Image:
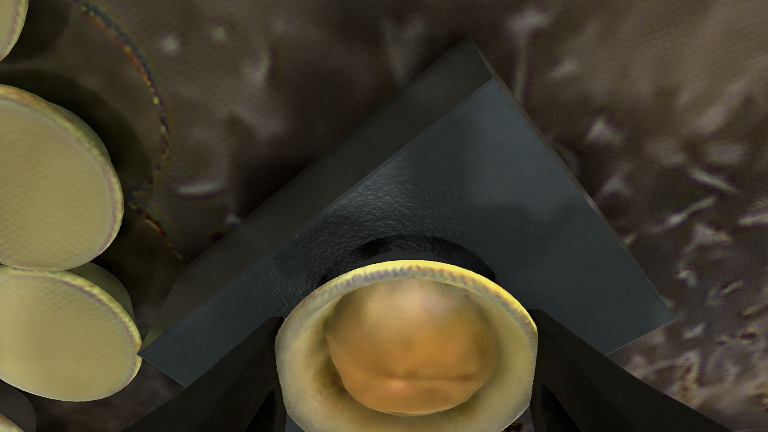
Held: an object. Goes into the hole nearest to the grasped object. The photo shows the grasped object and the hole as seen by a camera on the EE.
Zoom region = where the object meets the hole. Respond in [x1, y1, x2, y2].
[190, 2, 620, 432]
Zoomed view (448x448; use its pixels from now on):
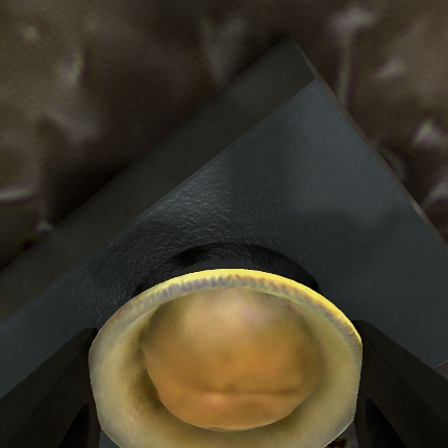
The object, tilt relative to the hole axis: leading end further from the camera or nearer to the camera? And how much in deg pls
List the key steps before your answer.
If it were straight, the object would be seen about 41° from end-on
It's seen about 39° from end-on
Its tail end leans 41 - 39 = 2° nearer to the camera, so its leading end points further from the camera
So: Further, 2°
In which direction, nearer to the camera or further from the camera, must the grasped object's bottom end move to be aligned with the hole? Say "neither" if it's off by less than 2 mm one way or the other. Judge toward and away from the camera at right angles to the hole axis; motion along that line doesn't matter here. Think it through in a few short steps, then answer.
Leading end at [223, 317], hole at [226, 326]
Gap along the axis ≈ 2.3 mm
Pushed straight in, it lands at [223, 311]
Its miss has a component of 15.5 px nearer to the camera
Scale that way ≈ 3.35 px/mm
Offset = 15.5 / 3.35 = 4.6 mm
So: Further
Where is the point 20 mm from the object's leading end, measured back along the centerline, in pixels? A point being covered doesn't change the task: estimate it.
[225, 384]
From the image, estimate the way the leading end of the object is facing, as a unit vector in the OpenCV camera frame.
[0.01, -0.50, 0.87]
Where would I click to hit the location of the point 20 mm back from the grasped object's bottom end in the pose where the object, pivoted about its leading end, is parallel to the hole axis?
[226, 385]
